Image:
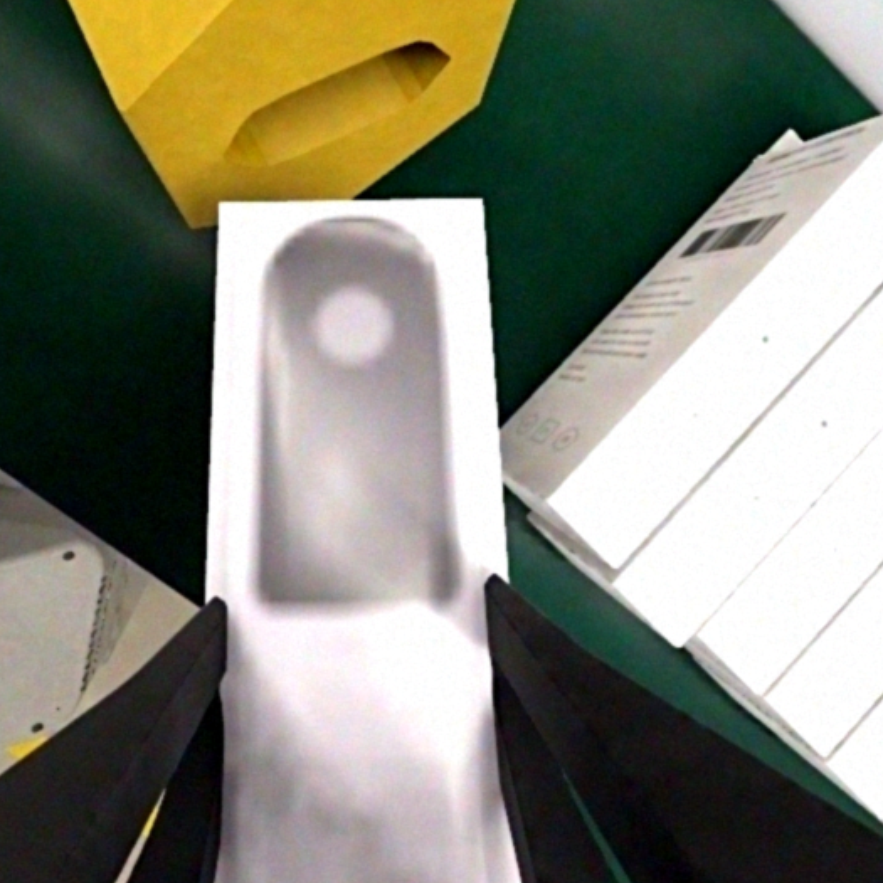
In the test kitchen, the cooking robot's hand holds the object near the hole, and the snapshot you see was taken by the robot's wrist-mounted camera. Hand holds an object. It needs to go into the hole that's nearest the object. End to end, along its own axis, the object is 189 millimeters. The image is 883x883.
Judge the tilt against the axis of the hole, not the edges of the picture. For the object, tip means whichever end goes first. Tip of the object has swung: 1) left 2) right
2

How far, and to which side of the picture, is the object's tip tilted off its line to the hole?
23.9° to the right

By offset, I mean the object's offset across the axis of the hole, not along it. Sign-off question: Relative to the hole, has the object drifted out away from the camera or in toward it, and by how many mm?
In toward the camera, 6.8 mm

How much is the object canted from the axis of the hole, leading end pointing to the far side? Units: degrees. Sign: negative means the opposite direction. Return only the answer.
7.4

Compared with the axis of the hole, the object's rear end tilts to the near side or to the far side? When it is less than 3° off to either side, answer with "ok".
near side

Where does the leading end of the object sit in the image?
(350, 201)

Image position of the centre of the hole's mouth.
(338, 107)

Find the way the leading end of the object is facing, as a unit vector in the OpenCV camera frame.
[-0.02, -0.98, 0.21]

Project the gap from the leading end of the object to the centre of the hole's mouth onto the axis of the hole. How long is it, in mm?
23.6 mm

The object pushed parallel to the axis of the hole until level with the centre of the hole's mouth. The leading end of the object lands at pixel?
(302, 108)

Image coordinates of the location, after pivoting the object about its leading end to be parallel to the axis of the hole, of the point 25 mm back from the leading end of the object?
(405, 306)

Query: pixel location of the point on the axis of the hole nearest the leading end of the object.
(386, 196)
